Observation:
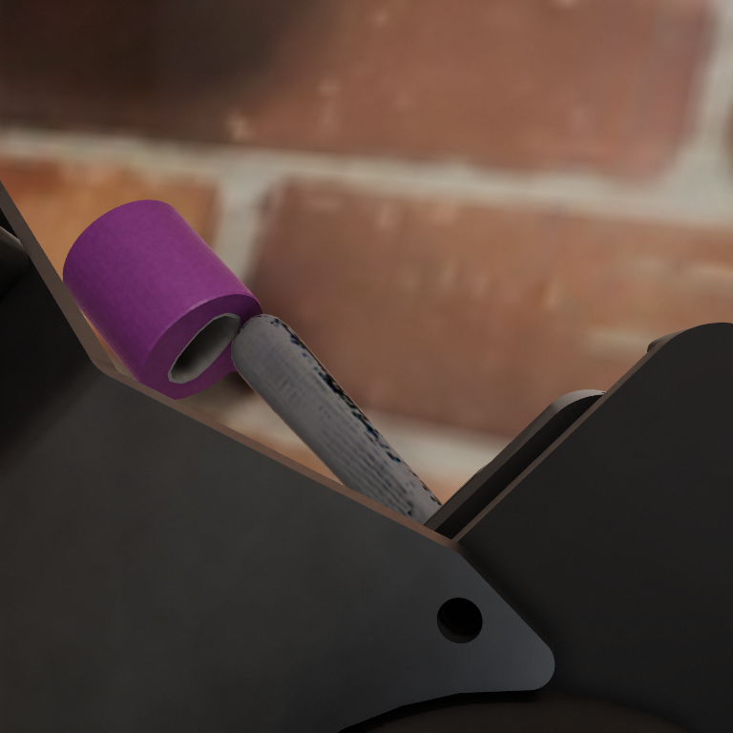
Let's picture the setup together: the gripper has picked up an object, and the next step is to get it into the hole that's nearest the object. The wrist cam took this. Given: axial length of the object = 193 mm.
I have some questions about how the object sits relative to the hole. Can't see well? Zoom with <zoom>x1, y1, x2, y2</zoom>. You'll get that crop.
<zoom>130, 190, 460, 520</zoom>
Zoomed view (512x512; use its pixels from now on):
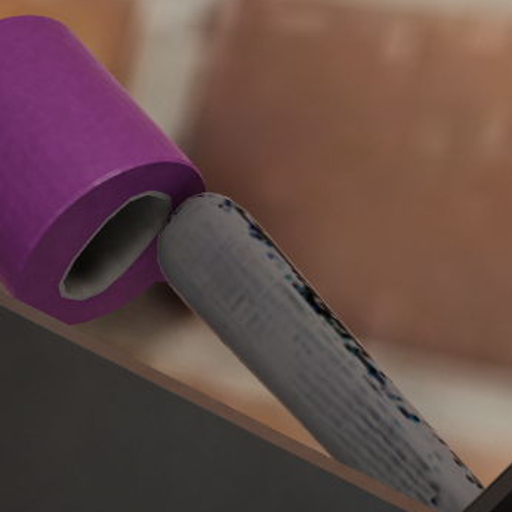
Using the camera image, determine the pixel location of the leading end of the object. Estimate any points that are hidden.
(179, 216)
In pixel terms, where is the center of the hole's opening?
(115, 246)
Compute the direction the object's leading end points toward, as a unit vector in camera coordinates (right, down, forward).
[-0.64, -0.67, 0.39]
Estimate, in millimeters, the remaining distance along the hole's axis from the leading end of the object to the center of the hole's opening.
2 mm
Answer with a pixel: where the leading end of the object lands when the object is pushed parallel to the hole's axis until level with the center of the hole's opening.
(172, 208)
